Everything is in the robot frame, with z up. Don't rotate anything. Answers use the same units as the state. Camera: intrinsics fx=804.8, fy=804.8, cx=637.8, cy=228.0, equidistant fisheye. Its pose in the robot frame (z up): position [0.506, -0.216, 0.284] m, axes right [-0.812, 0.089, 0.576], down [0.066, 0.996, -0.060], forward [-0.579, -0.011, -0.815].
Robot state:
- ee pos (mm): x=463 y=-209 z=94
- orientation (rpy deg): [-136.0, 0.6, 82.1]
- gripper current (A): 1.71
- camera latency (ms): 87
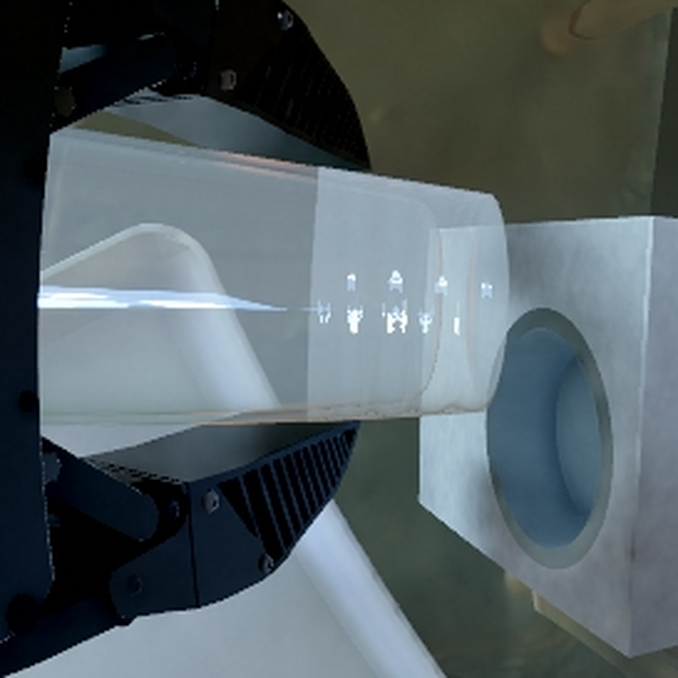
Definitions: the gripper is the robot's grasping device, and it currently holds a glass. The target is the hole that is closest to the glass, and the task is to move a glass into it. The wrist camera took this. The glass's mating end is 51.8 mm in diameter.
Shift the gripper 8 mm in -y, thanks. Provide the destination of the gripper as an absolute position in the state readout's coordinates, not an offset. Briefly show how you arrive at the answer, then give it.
Now at x=463 y=-209 z=94
Move by x=0 y=-8 z=0
x: 463 + 0 = 463
y: -209 - 8 = -217
z: 94 + 0 = 94
Final answer: x=463 y=-217 z=94
